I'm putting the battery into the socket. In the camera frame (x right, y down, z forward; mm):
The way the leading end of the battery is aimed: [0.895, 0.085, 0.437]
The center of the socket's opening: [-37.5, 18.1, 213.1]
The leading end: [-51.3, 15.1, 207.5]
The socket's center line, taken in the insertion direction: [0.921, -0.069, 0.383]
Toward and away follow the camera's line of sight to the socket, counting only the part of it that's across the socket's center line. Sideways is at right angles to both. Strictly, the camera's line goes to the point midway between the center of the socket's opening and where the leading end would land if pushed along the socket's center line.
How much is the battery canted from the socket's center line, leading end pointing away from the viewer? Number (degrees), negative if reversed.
4

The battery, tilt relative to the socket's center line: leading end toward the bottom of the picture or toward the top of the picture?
Down

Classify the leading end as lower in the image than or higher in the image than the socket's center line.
Higher
